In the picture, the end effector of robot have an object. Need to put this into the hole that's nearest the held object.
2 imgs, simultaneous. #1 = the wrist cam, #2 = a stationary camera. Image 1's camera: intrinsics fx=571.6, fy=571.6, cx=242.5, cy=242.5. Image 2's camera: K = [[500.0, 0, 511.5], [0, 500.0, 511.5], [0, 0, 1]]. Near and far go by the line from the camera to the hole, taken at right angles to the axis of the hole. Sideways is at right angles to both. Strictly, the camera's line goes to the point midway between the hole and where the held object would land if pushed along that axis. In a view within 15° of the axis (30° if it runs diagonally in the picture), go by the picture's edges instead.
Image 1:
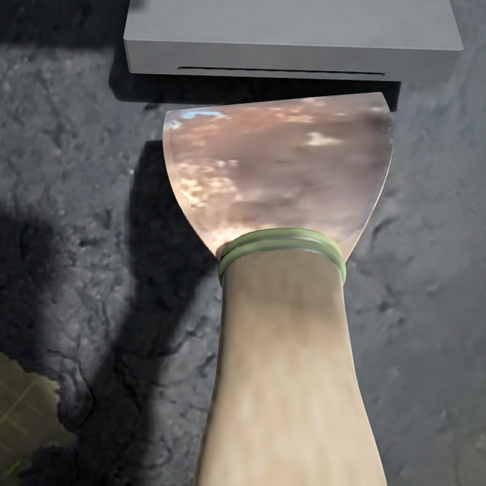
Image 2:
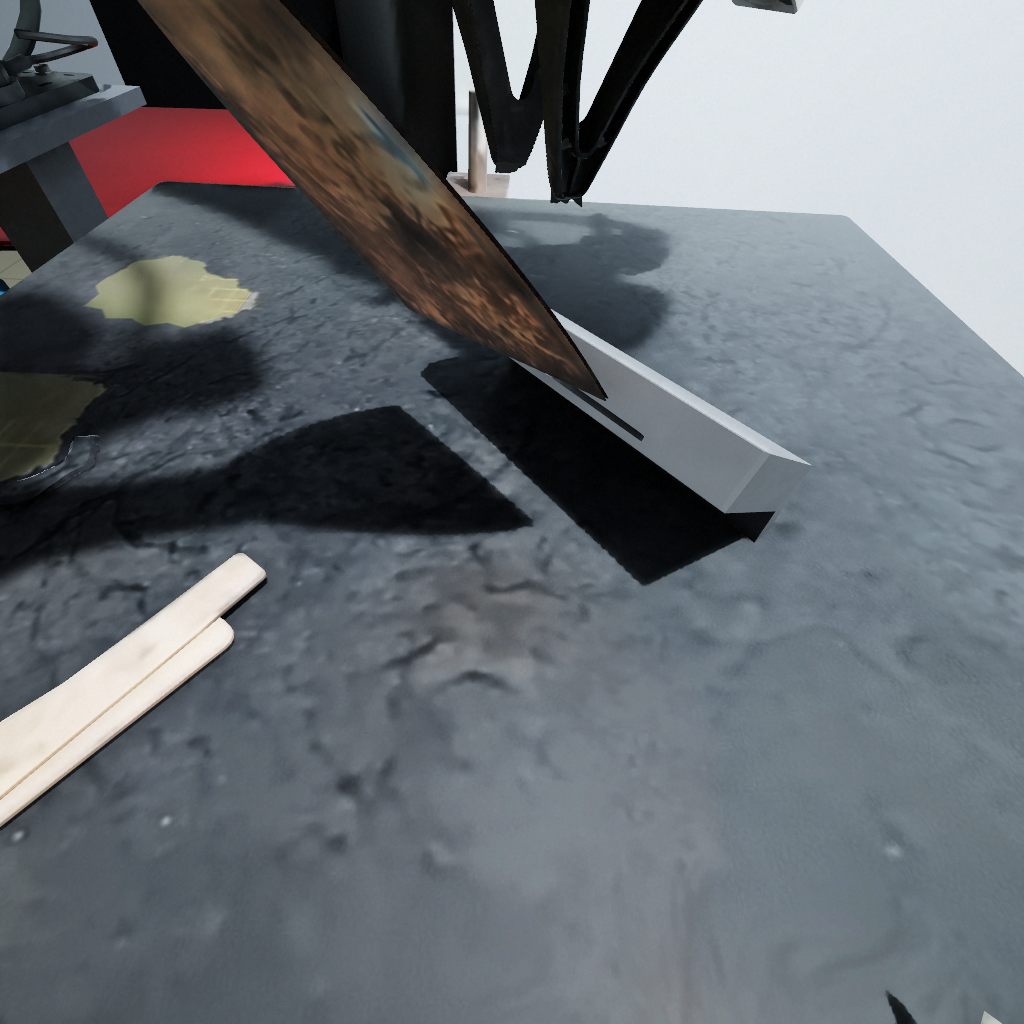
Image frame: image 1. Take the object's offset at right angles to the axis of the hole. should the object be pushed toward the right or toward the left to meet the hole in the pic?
toward the right

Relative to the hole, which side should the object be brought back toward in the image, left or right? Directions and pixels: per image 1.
Right

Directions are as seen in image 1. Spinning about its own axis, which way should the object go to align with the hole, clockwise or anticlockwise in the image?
It should go clockwise.

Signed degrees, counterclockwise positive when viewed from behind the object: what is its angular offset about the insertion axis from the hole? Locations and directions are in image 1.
+8

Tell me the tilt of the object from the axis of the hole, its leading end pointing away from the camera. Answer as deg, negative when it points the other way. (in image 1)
+22

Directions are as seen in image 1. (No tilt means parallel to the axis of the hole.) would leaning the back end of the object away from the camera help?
yes
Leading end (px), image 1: [272, 101]
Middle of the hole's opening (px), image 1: [281, 71]
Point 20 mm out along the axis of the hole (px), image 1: [283, 110]
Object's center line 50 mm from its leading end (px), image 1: [274, 169]
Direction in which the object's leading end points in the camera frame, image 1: [0.03, -0.59, 0.81]
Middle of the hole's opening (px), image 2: [540, 366]
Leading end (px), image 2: [494, 348]
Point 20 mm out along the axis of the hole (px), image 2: [491, 349]
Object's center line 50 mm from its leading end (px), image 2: [352, 184]
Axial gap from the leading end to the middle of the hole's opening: 16 mm
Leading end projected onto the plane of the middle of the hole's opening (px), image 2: [532, 361]
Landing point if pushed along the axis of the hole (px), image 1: [272, 71]
